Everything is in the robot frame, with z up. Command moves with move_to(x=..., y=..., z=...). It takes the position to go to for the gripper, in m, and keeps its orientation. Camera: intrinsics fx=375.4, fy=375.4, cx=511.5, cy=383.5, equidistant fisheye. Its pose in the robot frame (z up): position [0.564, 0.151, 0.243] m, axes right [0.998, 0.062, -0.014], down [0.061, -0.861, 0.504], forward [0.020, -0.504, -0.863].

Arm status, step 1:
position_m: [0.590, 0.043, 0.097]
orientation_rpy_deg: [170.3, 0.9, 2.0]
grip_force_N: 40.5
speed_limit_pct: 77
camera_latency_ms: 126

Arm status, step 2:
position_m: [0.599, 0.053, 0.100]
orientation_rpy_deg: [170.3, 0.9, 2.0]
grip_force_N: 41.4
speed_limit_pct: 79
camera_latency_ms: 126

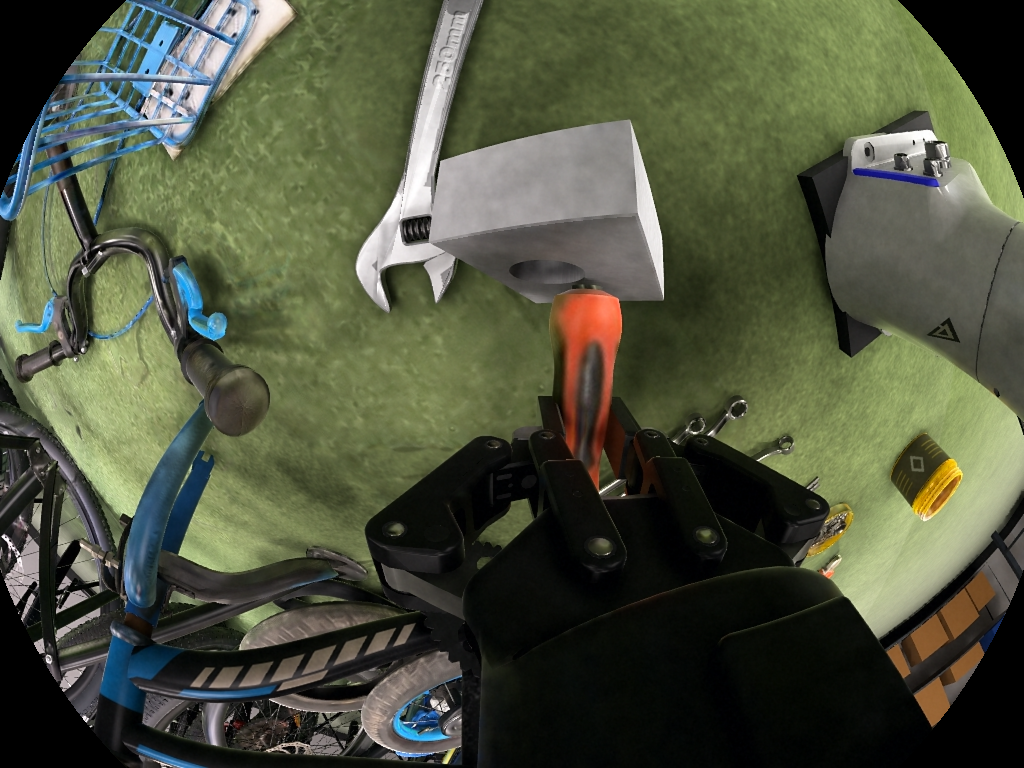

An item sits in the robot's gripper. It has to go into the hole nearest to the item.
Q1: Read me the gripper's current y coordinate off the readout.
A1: 0.053 m
